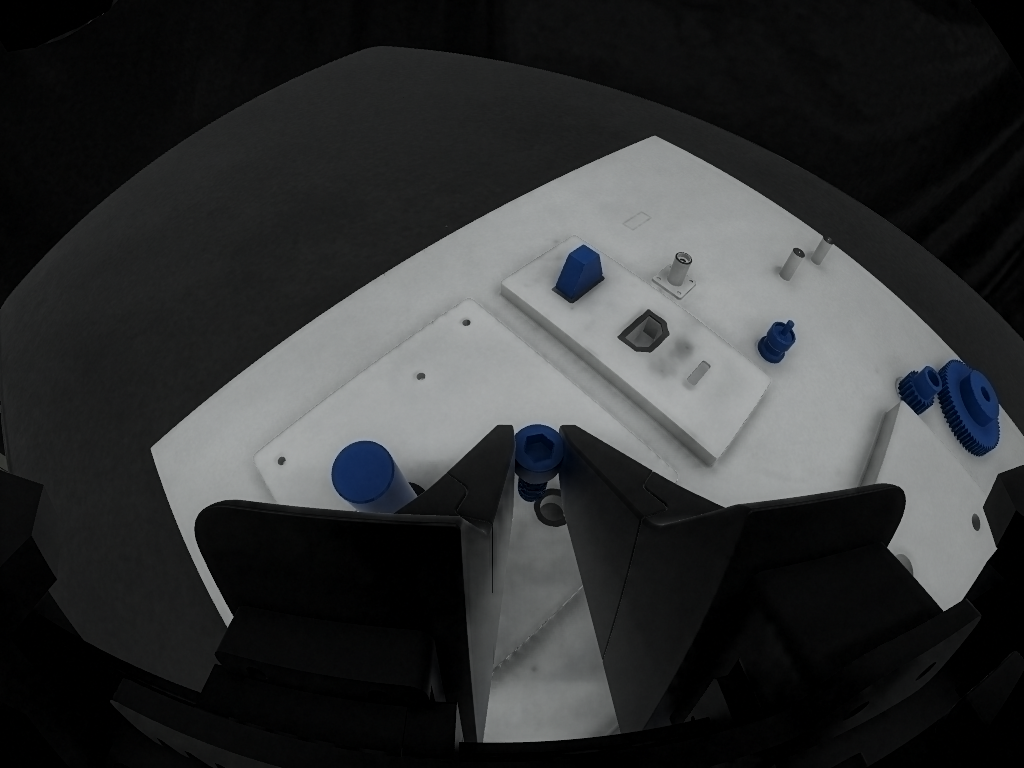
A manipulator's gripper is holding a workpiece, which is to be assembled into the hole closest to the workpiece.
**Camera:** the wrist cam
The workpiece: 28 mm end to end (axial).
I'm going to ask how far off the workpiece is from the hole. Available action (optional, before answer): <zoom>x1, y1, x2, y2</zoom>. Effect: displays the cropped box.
<zoom>470, 430, 590, 550</zoom>
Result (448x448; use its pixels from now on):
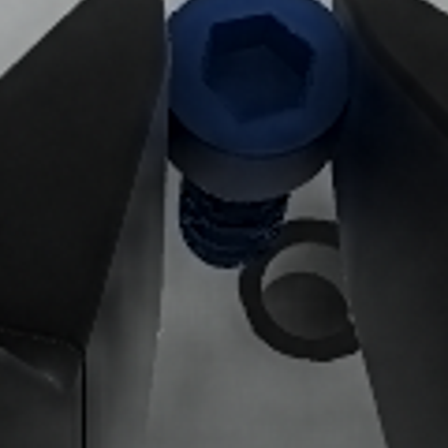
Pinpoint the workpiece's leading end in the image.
(229, 219)
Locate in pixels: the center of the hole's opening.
(312, 289)
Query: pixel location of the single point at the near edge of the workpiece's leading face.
(215, 266)
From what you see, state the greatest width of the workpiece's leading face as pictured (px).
104 px
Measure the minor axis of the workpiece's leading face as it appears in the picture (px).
96 px
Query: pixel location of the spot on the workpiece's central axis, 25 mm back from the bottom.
(252, 85)
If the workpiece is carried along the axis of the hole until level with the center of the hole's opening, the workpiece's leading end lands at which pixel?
(220, 267)
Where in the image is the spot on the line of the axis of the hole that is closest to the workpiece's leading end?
(330, 244)
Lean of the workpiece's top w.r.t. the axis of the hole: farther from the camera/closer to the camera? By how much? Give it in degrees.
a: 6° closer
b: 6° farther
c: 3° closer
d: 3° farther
d
